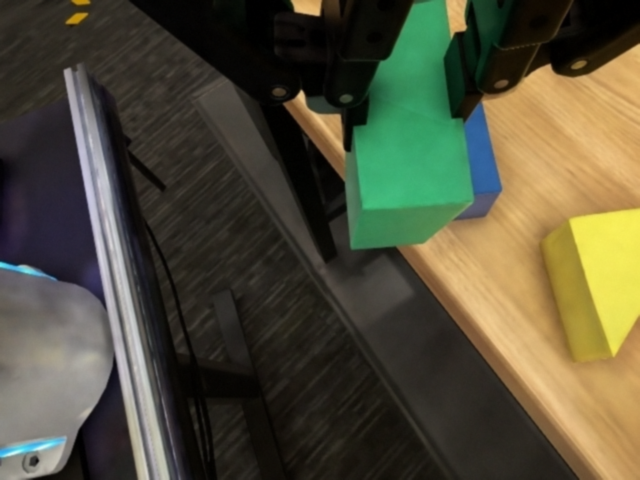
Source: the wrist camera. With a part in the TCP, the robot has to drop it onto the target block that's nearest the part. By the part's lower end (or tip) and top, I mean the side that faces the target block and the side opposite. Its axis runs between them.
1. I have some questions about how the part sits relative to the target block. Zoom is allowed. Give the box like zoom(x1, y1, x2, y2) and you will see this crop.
zoom(180, 0, 570, 390)
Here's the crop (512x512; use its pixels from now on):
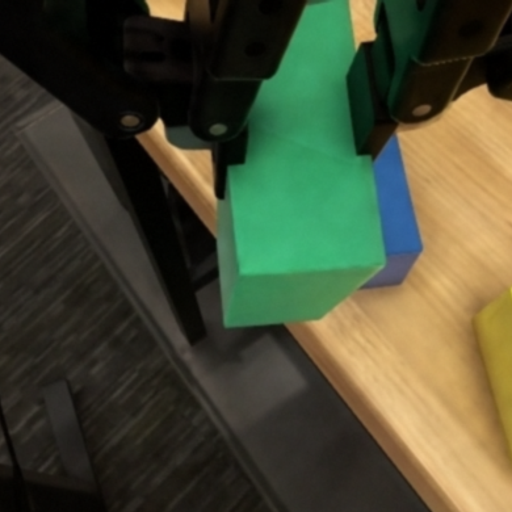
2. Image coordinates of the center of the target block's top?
(323, 188)
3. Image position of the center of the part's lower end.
(253, 141)
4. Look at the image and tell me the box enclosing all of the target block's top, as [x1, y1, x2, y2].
[233, 110, 426, 271]
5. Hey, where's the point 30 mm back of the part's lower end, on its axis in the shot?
(261, 98)
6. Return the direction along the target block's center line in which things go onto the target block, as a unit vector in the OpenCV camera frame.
[0.13, 0.34, 0.93]
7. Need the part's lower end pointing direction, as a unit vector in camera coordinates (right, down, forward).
[0.03, 0.19, 0.98]
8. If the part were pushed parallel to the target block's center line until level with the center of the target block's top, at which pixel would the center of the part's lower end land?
(254, 191)
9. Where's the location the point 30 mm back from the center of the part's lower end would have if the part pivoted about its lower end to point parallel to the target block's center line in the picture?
(252, 88)
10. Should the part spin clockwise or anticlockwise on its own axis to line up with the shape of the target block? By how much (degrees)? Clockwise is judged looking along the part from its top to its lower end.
0.0 degrees
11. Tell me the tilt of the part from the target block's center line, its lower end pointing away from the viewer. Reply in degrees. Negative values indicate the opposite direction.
+8.1
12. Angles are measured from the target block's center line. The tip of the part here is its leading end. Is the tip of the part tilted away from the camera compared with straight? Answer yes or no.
yes
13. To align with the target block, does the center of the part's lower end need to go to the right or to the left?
Right
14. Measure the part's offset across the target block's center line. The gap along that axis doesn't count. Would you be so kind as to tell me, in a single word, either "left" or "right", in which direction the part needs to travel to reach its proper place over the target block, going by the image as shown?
right
